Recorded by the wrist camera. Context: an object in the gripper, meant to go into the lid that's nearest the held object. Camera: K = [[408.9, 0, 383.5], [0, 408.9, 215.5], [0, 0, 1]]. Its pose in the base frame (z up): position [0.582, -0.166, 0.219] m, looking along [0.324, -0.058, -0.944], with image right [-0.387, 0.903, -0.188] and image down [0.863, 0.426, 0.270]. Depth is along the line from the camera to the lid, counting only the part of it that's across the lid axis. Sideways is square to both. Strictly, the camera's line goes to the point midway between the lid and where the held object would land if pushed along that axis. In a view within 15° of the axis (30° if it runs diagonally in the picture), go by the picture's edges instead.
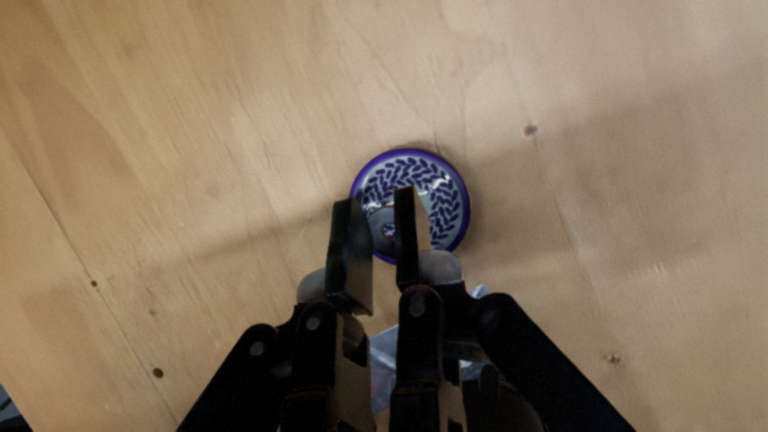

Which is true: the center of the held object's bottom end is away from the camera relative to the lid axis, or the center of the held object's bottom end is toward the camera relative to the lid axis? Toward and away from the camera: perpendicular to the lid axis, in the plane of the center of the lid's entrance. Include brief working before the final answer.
Leading end at (392, 229), lid at (407, 210)
Gap along the axis ≈ 61.3 mm
Pushed straight in, it lands at (412, 194)
Its miss has a component of 16.5 px toward the camera
Scale that way ≈ 1.82 px/mm
Offset = 16.5 / 1.82 = 9.1 mm
So: toward

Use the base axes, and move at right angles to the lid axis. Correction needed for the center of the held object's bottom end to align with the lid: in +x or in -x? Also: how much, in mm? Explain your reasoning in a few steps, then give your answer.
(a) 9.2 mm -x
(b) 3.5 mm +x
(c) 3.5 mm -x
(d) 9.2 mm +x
Move right ≈ 1.8 mm, along [0.05, 1.00, 0.00]
Move away from the camera ≈ 9.1 mm, along [1.00, -0.05, 0.00]
x: 1.8 × 0.05 + 9.1 × 1.0 = 9.2 mm
So: d

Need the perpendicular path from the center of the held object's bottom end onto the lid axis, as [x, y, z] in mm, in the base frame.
[9.1, 1.3, 0.0]

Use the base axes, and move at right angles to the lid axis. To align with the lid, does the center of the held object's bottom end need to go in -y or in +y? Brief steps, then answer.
Move right ≈ 1.8 mm, along [0.05, 1.00, 0.00]
Move away from the camera ≈ 9.1 mm, along [1.00, -0.05, 0.00]
y: 1.8 × 1.0 + 9.1 × -0.05 = 1.3 mm
So: +y

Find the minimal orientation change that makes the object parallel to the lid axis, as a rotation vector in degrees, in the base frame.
[0, -4, 0]

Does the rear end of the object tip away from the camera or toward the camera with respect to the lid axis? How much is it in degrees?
4 deg away
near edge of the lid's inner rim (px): (433, 162)
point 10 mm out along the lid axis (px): (404, 215)
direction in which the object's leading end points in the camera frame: [0.20, -0.33, 0.92]
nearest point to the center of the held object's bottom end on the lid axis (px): (386, 251)
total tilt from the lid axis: 4 deg
